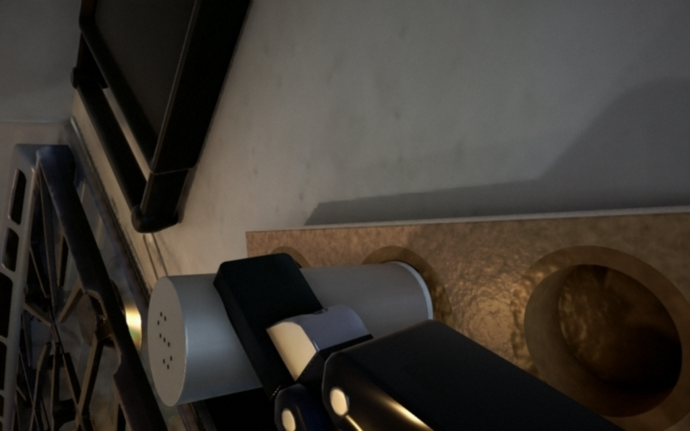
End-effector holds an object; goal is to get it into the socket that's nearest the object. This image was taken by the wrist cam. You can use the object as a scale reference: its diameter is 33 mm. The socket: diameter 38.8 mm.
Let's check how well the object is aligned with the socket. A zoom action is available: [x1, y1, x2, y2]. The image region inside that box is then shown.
[120, 11, 540, 431]
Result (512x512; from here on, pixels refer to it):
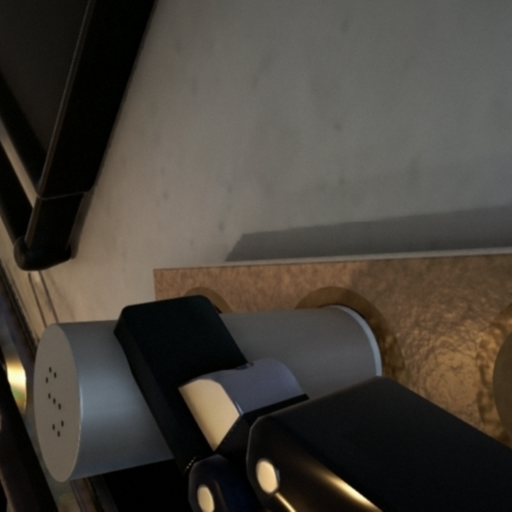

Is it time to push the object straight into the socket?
No. Tilt the object's rear end 6° down in the image and 3° toward the camera, pivoting on its leading end. Move the object 4.6 mm away from the camera. Then slide it straight in.

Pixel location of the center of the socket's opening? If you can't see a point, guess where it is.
(338, 368)

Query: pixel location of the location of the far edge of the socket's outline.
(296, 380)

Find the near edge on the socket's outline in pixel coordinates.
(388, 354)

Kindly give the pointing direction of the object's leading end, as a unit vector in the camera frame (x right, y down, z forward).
[0.80, 0.01, 0.60]

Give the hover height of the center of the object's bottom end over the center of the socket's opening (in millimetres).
3.5

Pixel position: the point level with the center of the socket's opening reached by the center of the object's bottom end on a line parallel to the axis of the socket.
(348, 360)
